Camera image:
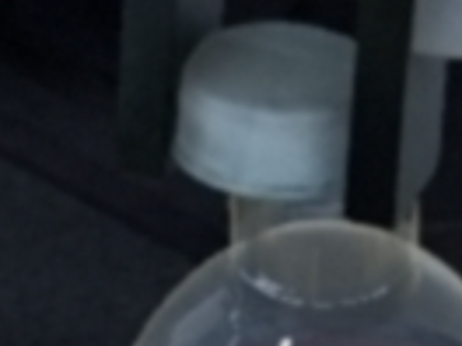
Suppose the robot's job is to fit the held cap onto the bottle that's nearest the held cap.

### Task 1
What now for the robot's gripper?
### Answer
Swing the held cap's upper end 3° left and 9° toward the camera, pivoting on its leading end. Shift the held cap 6.1 mm right. Then slide it straight on.
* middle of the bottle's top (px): [323, 196]
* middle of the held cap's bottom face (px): [277, 146]
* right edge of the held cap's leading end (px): [386, 151]
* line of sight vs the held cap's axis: 61°
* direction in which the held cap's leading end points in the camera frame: [-0.03, 0.88, 0.48]
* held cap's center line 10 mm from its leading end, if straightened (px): [277, 88]
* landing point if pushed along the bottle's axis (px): [278, 205]
